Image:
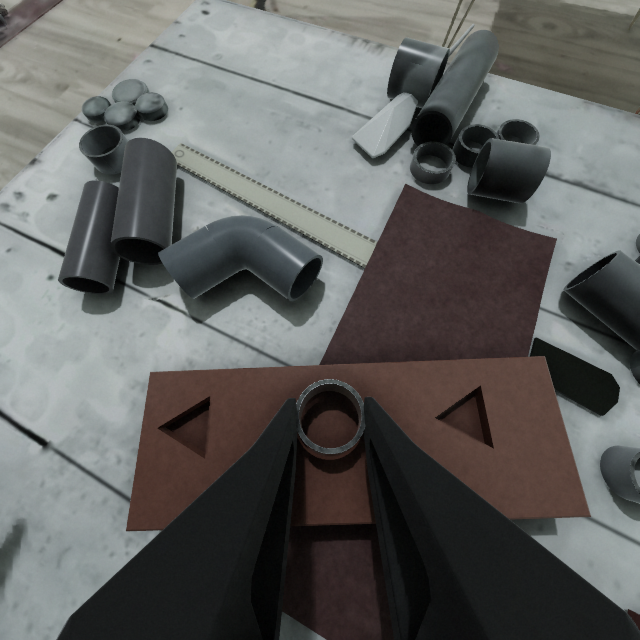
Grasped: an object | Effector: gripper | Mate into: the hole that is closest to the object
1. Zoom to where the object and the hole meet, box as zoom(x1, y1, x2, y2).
zoom(250, 320, 400, 470)
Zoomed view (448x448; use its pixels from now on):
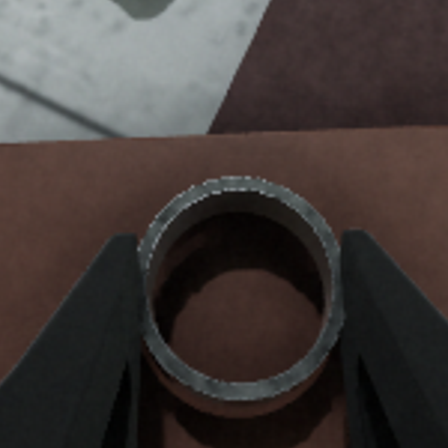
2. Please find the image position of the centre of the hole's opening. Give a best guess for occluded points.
(236, 304)
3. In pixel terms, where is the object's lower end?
(238, 297)
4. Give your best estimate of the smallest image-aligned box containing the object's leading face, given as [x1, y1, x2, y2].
[140, 199, 337, 406]
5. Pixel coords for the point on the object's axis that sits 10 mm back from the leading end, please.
(239, 282)
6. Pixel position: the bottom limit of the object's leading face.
(239, 406)
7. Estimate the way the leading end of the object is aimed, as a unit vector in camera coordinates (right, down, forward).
[0.02, 0.49, 0.87]
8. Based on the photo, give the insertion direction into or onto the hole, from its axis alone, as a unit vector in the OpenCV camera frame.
[0.03, 0.31, 0.95]
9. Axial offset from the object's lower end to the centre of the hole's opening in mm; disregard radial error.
Unclear from nearly end-on: roughly 0 to 14 mm. A look from the side would settle it.
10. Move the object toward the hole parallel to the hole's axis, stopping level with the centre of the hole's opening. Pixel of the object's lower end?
(238, 296)
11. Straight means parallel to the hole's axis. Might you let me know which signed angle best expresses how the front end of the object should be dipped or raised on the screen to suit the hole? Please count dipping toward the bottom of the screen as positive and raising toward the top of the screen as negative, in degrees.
-11°
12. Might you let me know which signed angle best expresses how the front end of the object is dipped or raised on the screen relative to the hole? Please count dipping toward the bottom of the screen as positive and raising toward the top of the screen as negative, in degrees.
+11°
